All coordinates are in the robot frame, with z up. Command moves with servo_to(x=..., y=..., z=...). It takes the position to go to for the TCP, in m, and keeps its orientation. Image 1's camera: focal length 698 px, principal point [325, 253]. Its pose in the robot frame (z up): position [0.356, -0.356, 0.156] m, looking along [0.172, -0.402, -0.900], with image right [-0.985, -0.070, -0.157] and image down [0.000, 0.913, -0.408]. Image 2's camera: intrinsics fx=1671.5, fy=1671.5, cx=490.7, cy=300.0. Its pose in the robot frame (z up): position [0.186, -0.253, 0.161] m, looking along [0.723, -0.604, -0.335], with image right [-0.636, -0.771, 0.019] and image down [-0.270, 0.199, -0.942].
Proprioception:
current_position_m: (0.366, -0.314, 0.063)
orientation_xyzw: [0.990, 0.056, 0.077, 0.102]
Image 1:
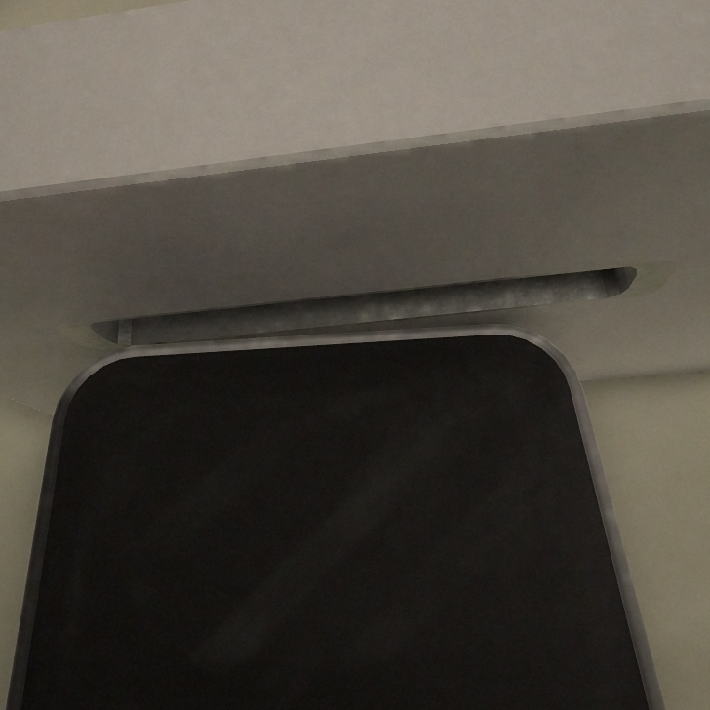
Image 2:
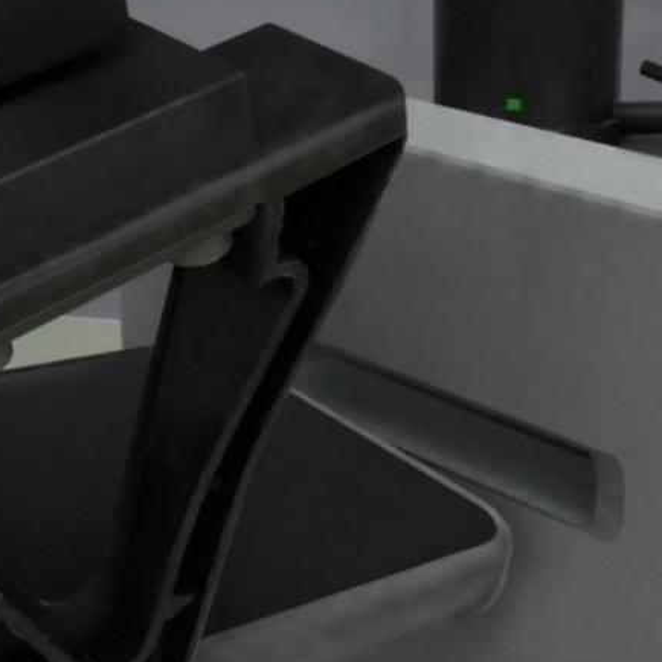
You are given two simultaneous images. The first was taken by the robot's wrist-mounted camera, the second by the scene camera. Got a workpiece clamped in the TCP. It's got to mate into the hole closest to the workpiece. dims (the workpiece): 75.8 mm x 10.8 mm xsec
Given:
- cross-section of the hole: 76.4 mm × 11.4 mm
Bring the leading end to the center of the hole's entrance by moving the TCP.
servo_to(x=0.359, y=-0.316, z=0.072)

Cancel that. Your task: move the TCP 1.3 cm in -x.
servo_to(x=0.353, y=-0.314, z=0.063)
